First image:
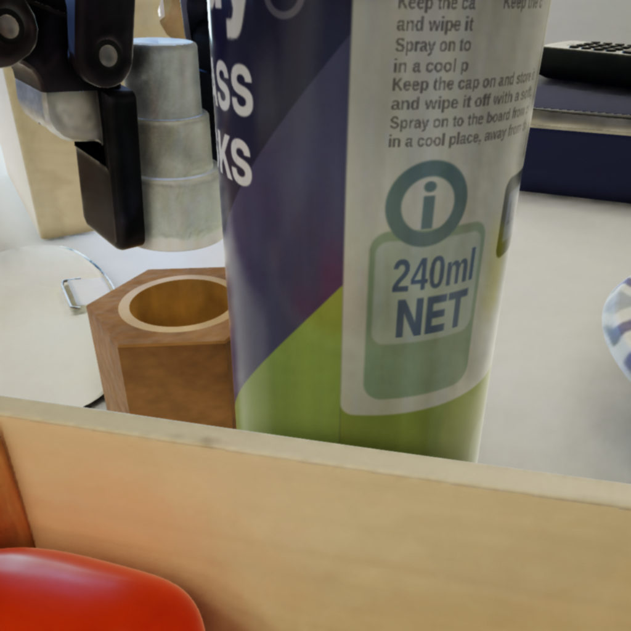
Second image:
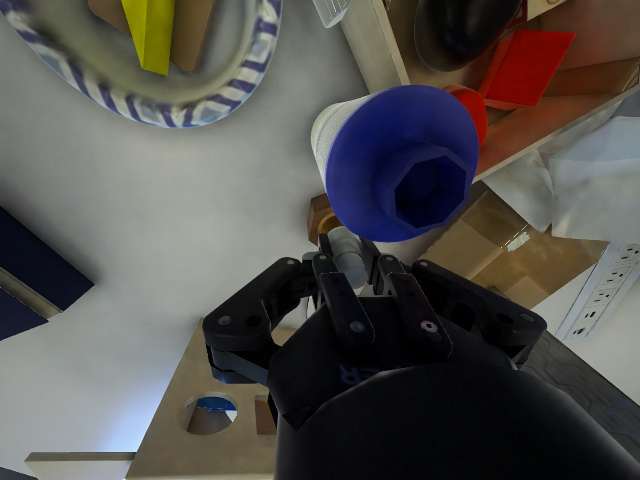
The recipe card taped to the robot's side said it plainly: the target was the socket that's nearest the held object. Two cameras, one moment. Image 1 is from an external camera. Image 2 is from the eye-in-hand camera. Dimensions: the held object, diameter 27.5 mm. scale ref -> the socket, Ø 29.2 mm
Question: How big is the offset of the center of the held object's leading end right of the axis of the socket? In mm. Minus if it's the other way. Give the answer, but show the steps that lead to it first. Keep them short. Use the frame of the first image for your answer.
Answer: Leading end at [175, 231], socket at [182, 301]
Gap along the axis ≈ 20.8 mm
Pushed straight in, it lands at [183, 301]
Its miss has a component of 1.6 px right
Scale that way ≈ 3.61 px/mm
Offset = 1.6 / 3.61 = 0.4 mm
Answer: 0.4
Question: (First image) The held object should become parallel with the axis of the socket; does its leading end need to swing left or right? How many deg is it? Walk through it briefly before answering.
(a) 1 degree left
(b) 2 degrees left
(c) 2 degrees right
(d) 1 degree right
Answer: Leading end at [175, 231]
30 mm back along its center line: [167, 116]
If it were straight, that would be at [162, 116]
The difference has a component of 5.3 px right
At about 4.19 px/mm, that's 5.3 / 4.19 = 1.3 mm
Its tail end leans asin(1.3 / 30) = 2° that way, so its leading end points left
Answer: c
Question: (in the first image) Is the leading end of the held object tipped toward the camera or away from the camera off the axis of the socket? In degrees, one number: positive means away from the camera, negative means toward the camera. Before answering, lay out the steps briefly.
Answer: If it were straight, the held object would be seen about 69° from end-on
It's seen about 68° from end-on
Its tail end leans 69 - 68 = 1° toward the camera, so its leading end points away from the camera
Answer: 1
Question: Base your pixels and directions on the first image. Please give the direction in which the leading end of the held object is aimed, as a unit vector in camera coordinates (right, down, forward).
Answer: [-0.04, 0.87, 0.49]
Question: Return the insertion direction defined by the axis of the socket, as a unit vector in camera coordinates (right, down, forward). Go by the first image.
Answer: [0.00, 0.88, 0.48]
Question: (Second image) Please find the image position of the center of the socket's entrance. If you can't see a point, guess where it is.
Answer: [337, 230]
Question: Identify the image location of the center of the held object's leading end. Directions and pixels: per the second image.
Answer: [341, 242]
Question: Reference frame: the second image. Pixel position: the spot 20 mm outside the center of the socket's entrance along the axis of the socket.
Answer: [341, 242]
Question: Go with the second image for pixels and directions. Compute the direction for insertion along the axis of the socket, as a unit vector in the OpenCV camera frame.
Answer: [-0.09, -0.48, 0.87]
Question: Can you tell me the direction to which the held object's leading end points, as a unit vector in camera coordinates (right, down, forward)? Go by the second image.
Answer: [-0.07, -0.45, 0.89]
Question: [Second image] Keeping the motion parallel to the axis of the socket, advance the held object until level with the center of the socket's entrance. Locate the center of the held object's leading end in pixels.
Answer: [337, 230]
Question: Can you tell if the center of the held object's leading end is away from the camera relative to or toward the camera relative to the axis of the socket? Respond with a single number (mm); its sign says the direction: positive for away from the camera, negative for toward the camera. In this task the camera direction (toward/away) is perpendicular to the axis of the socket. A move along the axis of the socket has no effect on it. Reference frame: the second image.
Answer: -0.5
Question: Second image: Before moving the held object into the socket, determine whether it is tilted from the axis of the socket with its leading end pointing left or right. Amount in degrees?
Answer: Right, 1 degree
